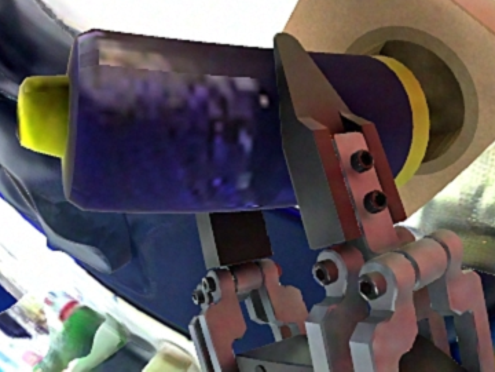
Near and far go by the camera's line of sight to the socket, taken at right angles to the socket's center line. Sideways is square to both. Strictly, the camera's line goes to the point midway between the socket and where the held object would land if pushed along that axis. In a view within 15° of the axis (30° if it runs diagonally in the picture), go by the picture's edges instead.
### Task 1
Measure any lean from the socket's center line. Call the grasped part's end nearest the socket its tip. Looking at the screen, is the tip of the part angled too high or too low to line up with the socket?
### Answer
Too low

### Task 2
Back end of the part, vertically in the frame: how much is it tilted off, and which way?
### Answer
24°, up

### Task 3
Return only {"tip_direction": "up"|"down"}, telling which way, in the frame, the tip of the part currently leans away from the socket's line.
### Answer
{"tip_direction": "down"}

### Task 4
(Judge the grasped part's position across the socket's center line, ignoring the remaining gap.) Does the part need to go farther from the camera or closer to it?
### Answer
Closer to the camera, by 5.4 mm.

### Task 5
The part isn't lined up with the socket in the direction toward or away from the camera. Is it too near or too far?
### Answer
Too far

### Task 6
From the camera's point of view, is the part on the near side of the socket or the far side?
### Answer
The far side.
